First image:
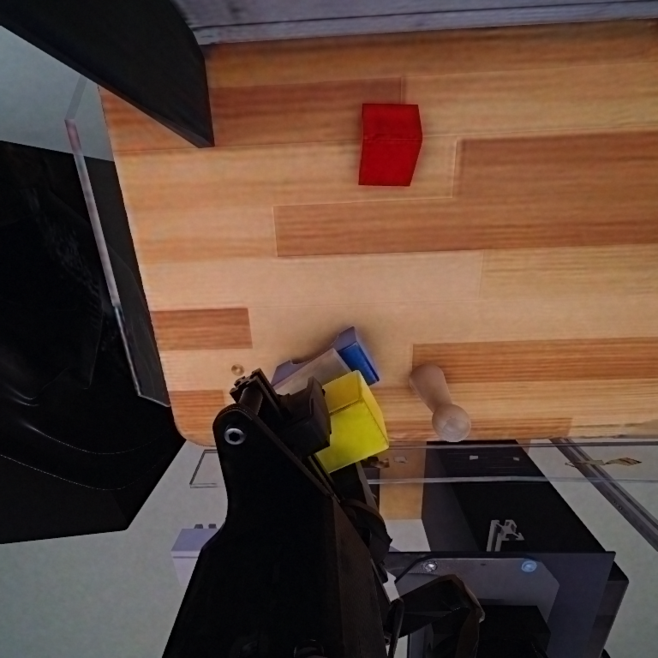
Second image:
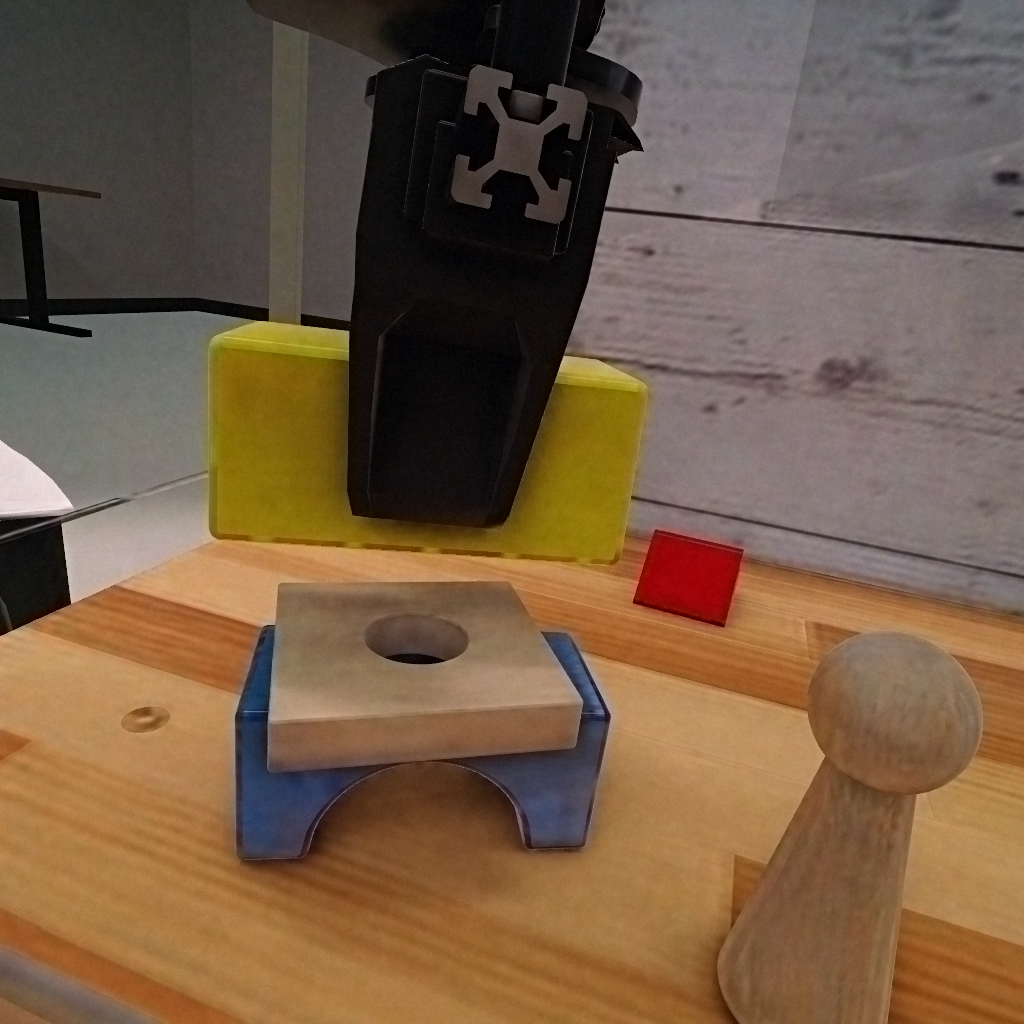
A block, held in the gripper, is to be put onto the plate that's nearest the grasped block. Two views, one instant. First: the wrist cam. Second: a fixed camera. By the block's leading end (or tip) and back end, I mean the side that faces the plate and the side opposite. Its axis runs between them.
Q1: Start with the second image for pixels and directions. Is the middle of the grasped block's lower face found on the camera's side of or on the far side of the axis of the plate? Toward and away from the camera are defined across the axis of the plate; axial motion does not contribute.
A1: far side
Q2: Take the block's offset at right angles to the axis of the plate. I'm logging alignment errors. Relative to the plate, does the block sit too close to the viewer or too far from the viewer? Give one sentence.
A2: It sits too far from the viewer.
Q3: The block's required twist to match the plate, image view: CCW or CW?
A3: CCW
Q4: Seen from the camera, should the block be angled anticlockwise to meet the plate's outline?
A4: Yes
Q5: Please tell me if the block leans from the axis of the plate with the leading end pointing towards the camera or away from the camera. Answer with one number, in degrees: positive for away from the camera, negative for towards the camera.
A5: -1
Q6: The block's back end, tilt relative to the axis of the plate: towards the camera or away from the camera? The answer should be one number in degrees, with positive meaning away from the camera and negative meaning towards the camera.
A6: 1
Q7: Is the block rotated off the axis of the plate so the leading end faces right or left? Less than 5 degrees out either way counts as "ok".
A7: ok
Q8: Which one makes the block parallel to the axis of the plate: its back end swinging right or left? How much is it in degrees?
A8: 1 degree left
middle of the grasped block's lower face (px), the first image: (318, 414)
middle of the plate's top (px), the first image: (323, 401)
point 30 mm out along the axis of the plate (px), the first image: (321, 434)
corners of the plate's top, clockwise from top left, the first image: (268, 394), (333, 352), (377, 408), (314, 445)
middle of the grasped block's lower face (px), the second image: (422, 525)
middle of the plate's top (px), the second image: (414, 635)
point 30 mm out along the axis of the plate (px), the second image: (428, 462)
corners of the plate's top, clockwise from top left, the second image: (274, 581), (510, 579), (587, 702), (266, 721)
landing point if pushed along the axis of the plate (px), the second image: (414, 623)
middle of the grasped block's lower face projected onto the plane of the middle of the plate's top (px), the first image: (319, 396)
